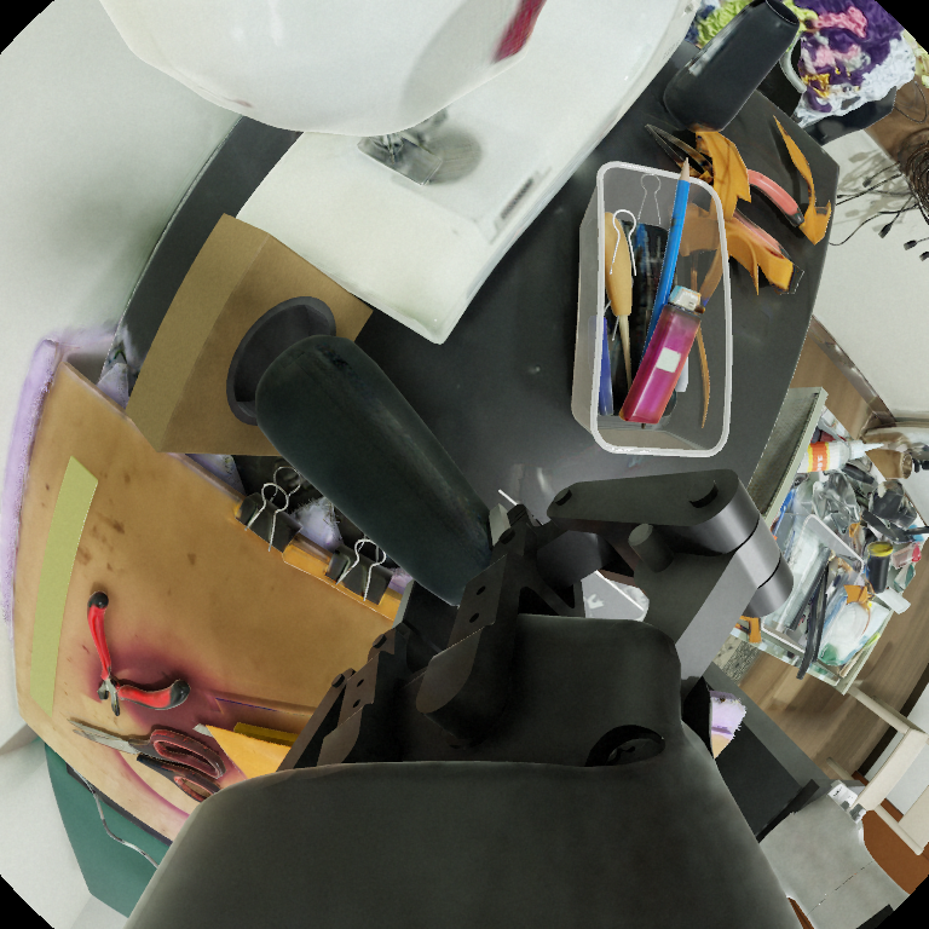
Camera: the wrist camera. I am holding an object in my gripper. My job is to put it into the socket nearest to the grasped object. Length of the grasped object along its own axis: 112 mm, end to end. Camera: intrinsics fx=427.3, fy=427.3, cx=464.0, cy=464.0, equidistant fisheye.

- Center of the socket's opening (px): [284, 363]
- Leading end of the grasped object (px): [294, 371]
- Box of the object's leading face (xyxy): [253, 332, 334, 408]
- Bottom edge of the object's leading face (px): [259, 407]
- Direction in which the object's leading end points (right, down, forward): [-0.69, -0.72, 0.05]
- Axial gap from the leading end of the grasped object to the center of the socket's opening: 7 mm
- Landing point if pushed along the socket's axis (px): [284, 364]
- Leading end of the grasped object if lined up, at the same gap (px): [295, 371]
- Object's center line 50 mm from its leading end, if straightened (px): [385, 437]
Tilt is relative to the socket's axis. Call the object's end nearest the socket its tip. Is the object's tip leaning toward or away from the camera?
It's leaning toward the camera.
